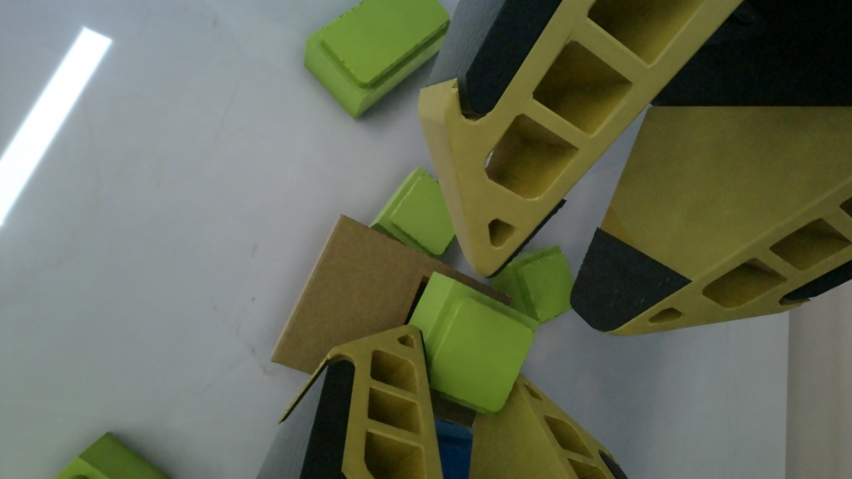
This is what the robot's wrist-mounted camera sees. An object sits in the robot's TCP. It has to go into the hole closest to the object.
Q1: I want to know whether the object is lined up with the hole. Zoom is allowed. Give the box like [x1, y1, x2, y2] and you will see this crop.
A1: [330, 229, 580, 479]
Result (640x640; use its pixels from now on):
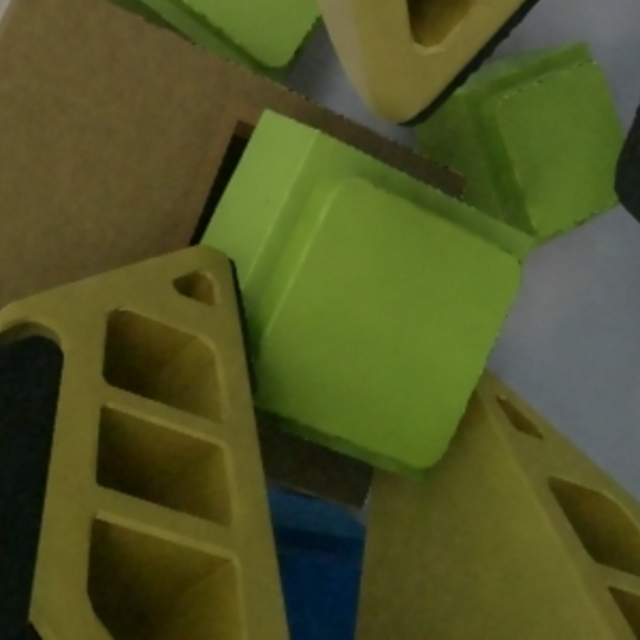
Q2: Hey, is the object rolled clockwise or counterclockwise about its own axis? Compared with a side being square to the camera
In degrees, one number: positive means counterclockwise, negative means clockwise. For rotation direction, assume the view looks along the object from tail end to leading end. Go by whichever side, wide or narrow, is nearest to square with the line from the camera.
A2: 13
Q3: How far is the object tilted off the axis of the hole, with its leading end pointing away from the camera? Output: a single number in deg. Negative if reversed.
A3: 2
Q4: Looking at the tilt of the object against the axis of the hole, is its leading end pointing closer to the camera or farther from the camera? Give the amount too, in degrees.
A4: 2 degrees farther
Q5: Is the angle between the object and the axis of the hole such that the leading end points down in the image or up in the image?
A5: Up
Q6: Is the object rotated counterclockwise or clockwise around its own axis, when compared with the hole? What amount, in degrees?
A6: 1 degree clockwise
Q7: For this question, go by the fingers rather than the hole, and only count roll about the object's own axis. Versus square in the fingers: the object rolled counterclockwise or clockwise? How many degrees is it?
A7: 1 degree clockwise
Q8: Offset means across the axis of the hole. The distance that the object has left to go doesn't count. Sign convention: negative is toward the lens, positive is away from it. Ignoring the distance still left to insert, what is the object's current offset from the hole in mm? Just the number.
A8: -2
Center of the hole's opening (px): (294, 267)
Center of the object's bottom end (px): (313, 264)
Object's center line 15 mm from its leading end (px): (358, 301)
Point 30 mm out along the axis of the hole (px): (406, 298)
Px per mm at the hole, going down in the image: 7.2
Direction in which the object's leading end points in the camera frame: [-0.28, -0.04, 0.96]
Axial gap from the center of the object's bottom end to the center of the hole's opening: 9 mm
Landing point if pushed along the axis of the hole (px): (286, 257)
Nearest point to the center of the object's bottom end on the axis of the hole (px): (321, 275)
